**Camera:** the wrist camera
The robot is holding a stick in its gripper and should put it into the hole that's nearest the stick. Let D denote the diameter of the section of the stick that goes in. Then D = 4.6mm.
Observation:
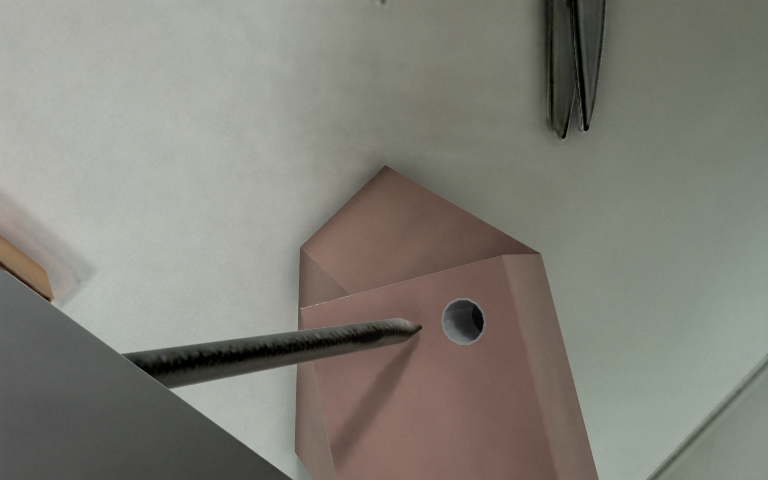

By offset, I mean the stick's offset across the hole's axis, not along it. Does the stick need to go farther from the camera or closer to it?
Closer to the camera, by 8.0 mm.
